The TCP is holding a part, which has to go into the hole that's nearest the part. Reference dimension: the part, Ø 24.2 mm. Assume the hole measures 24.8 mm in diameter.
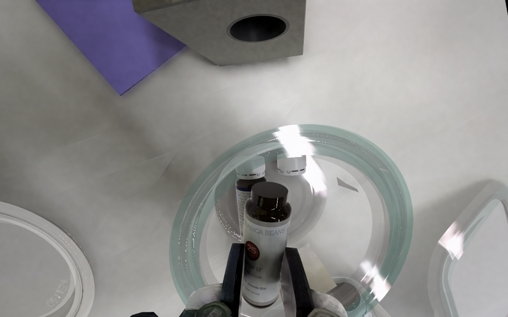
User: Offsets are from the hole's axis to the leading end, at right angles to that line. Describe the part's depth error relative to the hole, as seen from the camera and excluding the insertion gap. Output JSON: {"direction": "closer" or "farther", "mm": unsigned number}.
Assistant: {"direction": "closer", "mm": 7}
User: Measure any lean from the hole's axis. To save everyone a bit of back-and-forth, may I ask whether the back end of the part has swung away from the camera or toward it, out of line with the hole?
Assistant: Away
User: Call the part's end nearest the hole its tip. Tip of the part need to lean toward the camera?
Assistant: No
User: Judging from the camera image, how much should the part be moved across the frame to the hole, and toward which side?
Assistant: 1 mm toward the left
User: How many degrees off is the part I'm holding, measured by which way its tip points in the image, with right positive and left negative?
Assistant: 8°
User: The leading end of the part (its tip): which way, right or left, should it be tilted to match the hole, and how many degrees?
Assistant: Left, 8°
